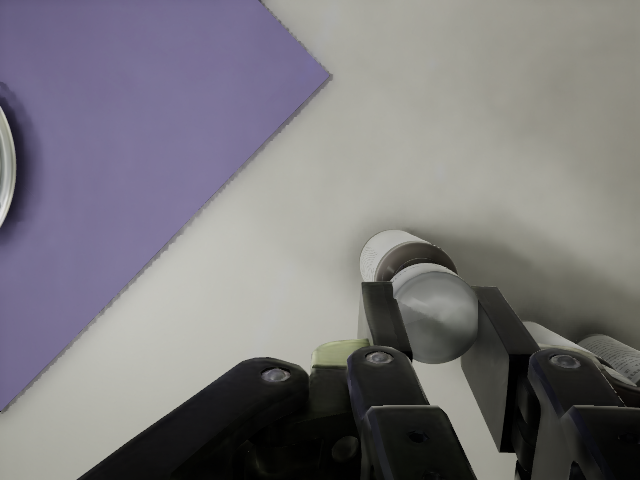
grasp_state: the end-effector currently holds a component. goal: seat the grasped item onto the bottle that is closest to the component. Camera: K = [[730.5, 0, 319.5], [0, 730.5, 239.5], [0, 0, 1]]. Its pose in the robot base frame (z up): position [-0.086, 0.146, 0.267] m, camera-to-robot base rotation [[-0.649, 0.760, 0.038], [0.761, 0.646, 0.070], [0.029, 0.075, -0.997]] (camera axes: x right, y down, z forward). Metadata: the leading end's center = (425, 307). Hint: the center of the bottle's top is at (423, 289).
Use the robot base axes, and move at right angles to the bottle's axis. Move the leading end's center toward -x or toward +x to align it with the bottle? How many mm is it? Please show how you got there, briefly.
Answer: Move to the right ≈ 3.7 mm, along [-0.65, 0.76, 0.00]
Move toward the bottom of the picture ≈ -1.0 mm, along [0.76, 0.65, 0.00]
x: 3.7 × -0.65 + -1.0 × 0.76 = -3.2 mm
Final answer: -x, 3.2 mm
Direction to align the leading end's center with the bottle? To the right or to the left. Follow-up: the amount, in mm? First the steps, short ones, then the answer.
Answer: Leading end at (425, 307), bottle at (423, 289)
Gap along the axis ≈ 23.9 mm
Pushed straight on, it lands at (409, 292)
Its miss has a component of 13.5 px to the left
Scale that way ≈ 3.67 px/mm
Offset = 13.5 / 3.67 = 3.7 mm
Final answer: right, 3.7 mm
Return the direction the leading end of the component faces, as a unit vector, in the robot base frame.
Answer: [-0.01, -0.02, -1.00]
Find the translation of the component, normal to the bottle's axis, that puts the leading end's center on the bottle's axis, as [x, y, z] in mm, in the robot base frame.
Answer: [-3.1, 2.2, 0.0]
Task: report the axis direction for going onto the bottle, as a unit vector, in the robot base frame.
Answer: [0.00, 0.00, -1.00]
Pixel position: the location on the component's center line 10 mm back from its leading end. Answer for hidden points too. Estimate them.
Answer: (433, 315)
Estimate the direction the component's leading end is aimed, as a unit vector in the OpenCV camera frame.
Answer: [-0.04, -0.10, 0.99]
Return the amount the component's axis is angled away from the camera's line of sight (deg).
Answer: 15°
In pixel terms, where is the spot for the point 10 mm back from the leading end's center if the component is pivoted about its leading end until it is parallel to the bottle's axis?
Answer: (432, 314)
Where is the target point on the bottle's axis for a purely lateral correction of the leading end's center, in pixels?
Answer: (440, 303)
